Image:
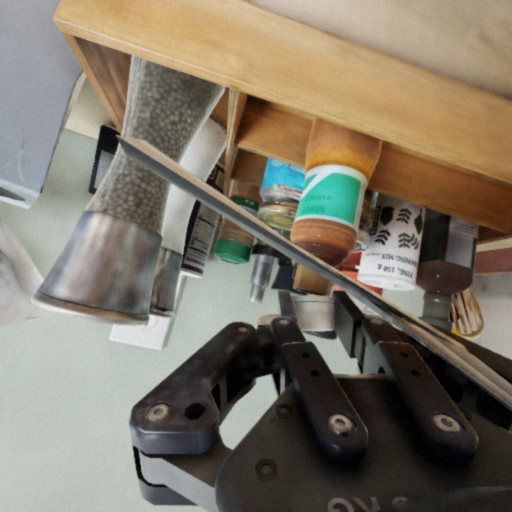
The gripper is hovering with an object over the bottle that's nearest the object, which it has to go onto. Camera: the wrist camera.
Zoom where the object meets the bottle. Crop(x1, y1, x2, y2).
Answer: crop(290, 250, 390, 350)
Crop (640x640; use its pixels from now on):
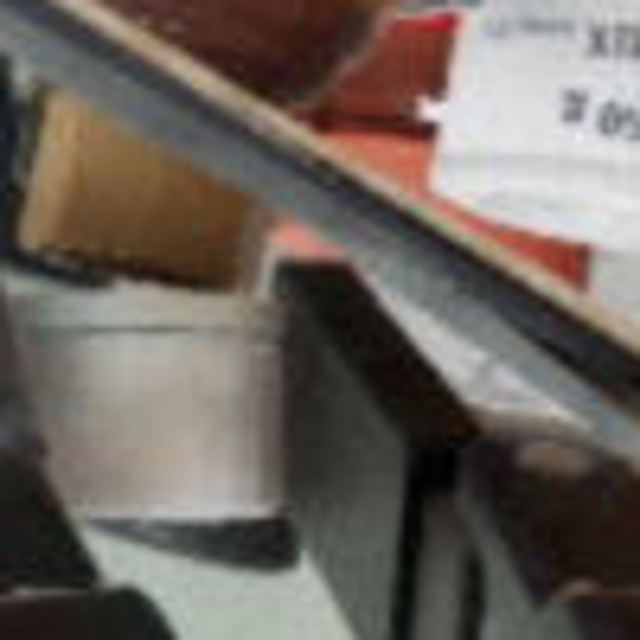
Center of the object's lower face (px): [122, 303]
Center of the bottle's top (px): [135, 270]
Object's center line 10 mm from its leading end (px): [126, 409]
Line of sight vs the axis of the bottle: 84°
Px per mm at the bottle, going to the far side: 1.0
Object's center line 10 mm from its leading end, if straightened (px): [101, 406]
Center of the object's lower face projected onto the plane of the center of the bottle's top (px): [132, 255]
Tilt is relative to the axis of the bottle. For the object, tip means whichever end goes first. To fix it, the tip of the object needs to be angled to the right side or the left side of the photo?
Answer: It needs to be angled to the right side.
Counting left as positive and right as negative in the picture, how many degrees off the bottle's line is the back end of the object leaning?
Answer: -13°
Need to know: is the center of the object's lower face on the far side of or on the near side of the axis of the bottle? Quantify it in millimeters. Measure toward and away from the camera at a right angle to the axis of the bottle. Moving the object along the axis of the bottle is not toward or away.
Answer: Hard to tell from this view: probably between 30.0 mm to the near side and 4.0 mm to the near side. A closer look or another angle would help.
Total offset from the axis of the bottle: 13.0 mm
